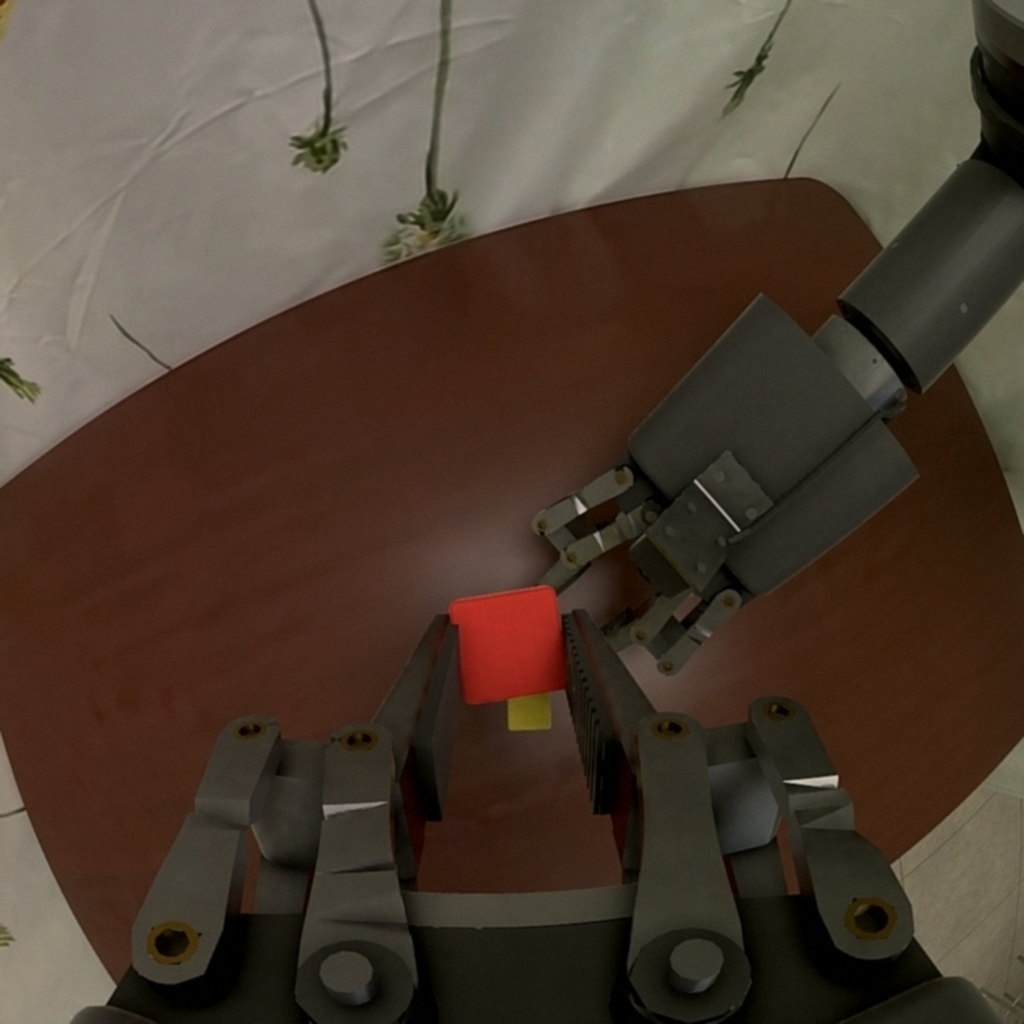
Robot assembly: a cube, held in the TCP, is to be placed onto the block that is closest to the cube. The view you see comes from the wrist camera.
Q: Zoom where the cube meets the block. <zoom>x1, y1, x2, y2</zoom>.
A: <zoom>380, 530, 660, 810</zoom>
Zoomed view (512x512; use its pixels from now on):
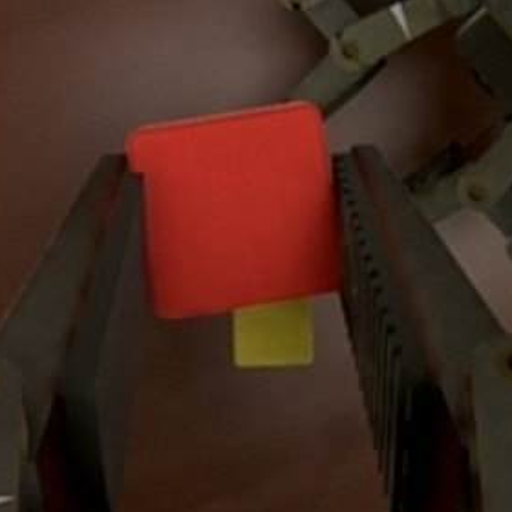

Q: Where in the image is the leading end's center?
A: (237, 201)

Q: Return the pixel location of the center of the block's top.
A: (271, 287)

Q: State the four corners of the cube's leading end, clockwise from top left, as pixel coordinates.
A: (134, 127), (310, 99), (338, 272), (163, 300)

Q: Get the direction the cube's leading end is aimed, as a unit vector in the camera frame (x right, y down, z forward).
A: [0.00, 0.13, 0.99]

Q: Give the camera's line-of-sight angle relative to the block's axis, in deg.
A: 9.1°

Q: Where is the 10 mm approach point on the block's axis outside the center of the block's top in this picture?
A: (272, 297)

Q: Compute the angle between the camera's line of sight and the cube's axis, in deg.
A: 7.1°

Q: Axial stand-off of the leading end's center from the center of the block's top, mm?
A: Can't tell exactly from nearly end-on: probably 0 to 12 mm. A look from the side would settle it.

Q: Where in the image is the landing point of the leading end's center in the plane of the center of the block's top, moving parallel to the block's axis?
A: (237, 200)

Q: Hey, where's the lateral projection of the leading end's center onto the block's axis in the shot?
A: (271, 289)

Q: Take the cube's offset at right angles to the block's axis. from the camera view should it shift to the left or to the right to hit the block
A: to the right

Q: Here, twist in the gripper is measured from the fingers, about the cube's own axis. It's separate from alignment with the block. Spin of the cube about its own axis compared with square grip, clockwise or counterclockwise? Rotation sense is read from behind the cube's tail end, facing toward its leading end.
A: counterclockwise

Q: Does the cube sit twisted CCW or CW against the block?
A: It sits twisted 7.4° CCW.

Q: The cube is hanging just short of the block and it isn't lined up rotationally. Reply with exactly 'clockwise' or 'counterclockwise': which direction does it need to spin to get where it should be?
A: clockwise

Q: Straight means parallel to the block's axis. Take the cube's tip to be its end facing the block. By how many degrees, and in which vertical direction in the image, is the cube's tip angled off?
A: 3.4° up

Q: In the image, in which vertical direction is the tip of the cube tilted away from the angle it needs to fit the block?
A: Up

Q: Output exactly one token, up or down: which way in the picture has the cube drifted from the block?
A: up
